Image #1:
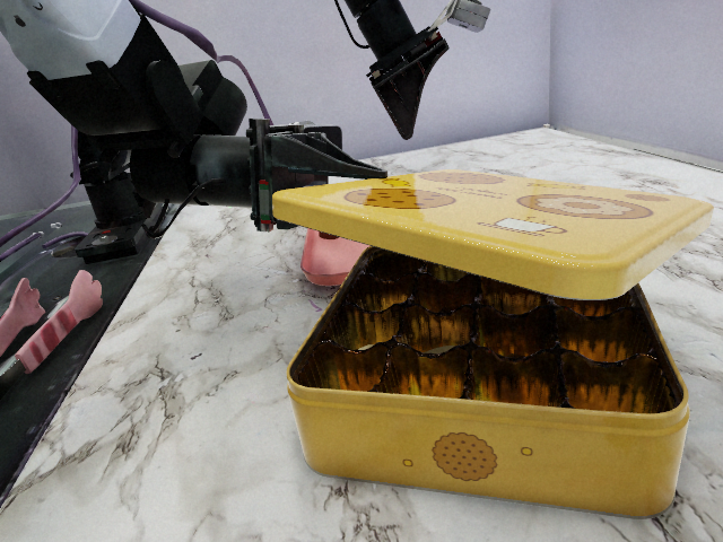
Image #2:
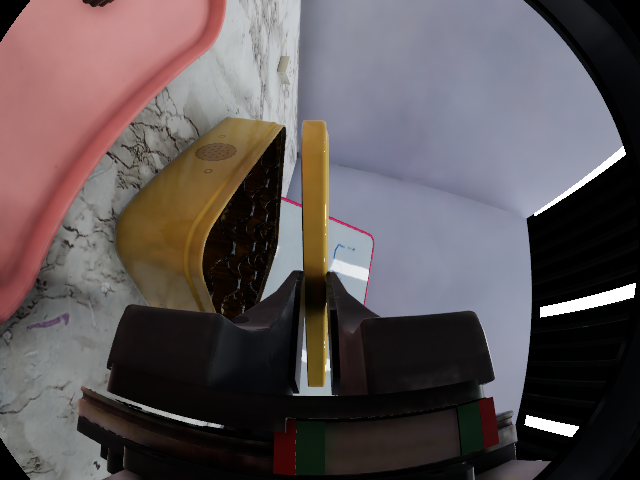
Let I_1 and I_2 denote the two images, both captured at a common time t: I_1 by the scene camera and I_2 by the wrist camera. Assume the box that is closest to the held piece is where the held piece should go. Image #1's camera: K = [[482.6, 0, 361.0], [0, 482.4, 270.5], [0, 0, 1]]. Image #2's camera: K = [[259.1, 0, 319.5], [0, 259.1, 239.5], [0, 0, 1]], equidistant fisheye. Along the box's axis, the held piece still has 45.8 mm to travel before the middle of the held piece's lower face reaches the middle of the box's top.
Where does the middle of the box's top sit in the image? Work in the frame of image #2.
[258, 248]
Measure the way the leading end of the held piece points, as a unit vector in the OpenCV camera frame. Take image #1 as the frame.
[-0.02, 0.95, 0.32]
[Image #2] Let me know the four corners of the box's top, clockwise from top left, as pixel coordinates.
[288, 119], [278, 246], [238, 372], [194, 253]
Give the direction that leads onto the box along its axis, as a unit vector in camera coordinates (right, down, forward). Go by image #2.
[-0.98, -0.20, -0.01]
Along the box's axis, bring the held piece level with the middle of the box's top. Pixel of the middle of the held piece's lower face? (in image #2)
[260, 232]
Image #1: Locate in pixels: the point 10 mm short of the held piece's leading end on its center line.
[491, 201]
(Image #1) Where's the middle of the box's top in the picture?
[474, 298]
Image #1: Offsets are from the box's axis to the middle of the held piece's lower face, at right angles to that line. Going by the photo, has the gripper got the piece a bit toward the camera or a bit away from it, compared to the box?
A bit away from the camera, 11.0 mm.
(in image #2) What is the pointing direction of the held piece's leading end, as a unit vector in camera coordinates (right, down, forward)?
[-1.00, 0.00, 0.01]
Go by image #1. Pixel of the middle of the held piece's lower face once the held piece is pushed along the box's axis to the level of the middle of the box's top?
[491, 289]
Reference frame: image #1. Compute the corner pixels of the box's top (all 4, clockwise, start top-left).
[368, 241], [618, 236], [705, 422], [271, 387]
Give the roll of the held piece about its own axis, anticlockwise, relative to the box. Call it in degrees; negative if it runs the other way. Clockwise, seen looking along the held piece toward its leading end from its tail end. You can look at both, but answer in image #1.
-27.5
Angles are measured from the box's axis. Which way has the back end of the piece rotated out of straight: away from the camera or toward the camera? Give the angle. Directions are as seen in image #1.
Away from the camera, 8.4°
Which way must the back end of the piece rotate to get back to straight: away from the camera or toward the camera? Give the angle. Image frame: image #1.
Toward the camera, 8.4°
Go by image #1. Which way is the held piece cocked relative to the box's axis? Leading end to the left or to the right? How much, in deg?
left, 7.6°
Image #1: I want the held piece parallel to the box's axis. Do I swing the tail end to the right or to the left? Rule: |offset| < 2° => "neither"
left
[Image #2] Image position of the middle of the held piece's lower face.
[310, 242]
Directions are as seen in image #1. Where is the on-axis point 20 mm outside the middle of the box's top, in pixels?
[473, 268]
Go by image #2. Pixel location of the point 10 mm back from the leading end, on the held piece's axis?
[321, 242]
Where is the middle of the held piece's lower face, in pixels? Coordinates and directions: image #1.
[489, 218]
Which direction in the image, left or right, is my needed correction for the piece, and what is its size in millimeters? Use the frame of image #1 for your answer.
Left, 9.8 mm
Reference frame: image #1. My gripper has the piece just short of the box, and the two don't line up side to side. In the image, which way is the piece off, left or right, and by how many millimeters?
Right, 9.8 mm
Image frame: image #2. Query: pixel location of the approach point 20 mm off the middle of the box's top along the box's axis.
[279, 252]
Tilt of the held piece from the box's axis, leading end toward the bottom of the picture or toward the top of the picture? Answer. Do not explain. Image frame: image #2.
down
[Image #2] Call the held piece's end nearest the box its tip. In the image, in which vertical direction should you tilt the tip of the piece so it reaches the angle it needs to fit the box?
Up
